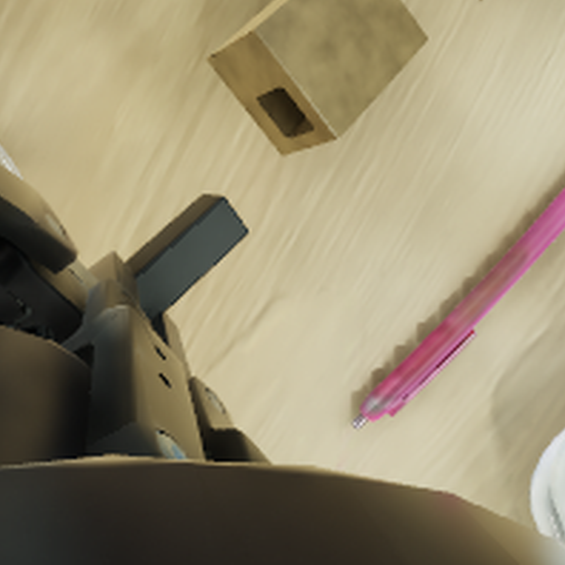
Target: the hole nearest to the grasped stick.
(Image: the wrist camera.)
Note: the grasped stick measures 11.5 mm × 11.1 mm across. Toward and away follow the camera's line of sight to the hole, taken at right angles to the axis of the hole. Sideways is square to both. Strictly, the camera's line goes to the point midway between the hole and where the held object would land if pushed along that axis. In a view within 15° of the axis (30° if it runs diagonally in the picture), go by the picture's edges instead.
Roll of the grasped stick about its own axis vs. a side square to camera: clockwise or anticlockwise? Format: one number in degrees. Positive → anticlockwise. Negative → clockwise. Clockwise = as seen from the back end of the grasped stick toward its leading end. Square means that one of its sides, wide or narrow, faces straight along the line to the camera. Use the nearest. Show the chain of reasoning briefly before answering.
Across its leading end, its midline runs from (213, 192) to (240, 230)
Square to the camera, that would run from (210, 193) to (244, 230)
So it's rolled about 22° clockwise
=> -22
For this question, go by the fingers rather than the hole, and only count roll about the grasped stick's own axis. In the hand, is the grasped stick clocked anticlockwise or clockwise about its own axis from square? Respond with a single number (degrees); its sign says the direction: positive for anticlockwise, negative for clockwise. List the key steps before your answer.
Across its leading end, its midline runs from (213, 192) to (240, 230)
Square in the fingers, that would run from (212, 192) to (242, 230)
So it's rolled about 7° clockwise
=> -7
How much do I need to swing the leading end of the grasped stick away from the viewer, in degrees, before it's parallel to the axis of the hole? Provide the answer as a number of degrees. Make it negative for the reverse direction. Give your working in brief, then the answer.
If it were straight, the grasped stick would be seen about 66° from end-on
It's seen about 71° from end-on
Its back end leans 71 - 66 = 5° away from the viewer, so its leading end points toward the viewer
=> +5
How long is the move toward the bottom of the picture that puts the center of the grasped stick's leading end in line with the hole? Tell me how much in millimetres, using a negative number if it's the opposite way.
-6.8
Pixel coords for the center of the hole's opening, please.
(284, 113)
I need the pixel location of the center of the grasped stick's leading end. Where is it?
(227, 211)
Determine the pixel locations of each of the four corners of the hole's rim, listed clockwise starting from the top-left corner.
(254, 98), (282, 85), (316, 129), (287, 139)
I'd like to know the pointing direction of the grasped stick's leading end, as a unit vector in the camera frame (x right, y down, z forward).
[0.71, -0.60, 0.35]
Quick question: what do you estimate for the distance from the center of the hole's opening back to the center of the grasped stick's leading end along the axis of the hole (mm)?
29.6
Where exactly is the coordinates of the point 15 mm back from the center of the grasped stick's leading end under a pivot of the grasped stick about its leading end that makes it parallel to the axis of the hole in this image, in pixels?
(183, 256)
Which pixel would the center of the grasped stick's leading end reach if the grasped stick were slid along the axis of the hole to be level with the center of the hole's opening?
(304, 132)
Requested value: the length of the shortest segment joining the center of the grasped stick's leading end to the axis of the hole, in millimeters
6.8
